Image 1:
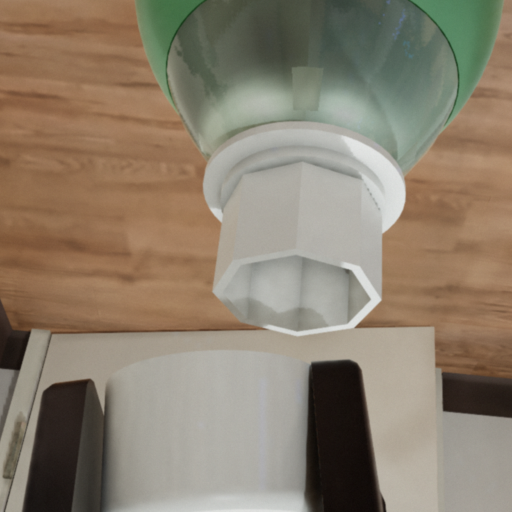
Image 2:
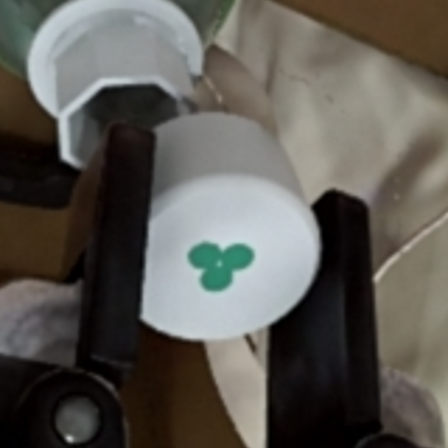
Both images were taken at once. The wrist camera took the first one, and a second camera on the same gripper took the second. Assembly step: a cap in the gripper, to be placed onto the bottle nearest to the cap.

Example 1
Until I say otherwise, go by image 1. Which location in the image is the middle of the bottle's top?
(297, 296)
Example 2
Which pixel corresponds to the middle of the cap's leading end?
(215, 386)
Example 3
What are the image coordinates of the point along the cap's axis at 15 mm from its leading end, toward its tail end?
(217, 496)
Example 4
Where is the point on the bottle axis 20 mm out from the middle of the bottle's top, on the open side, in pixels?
(286, 425)
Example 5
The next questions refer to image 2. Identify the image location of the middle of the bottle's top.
(129, 131)
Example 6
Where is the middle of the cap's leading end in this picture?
(203, 193)
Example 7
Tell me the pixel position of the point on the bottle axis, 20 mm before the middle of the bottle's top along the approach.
(145, 217)
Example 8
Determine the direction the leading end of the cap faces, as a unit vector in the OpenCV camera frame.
[-0.16, -0.52, 0.84]
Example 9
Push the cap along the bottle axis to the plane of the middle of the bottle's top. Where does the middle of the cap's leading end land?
(188, 136)
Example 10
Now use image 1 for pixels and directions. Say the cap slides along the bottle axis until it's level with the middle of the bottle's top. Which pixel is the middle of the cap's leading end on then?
(227, 299)
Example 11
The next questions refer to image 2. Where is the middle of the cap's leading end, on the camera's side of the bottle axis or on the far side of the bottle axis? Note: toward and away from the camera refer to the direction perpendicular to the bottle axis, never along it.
Far side
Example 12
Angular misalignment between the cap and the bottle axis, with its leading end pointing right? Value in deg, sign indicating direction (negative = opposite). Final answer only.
1.4
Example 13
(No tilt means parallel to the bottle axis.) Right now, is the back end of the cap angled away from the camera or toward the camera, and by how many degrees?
Toward the camera, 11.0 degrees
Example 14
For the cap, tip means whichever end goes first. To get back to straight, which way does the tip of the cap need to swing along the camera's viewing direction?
Toward the camera
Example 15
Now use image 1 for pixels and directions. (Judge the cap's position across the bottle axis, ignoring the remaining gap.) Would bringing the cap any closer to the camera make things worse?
No
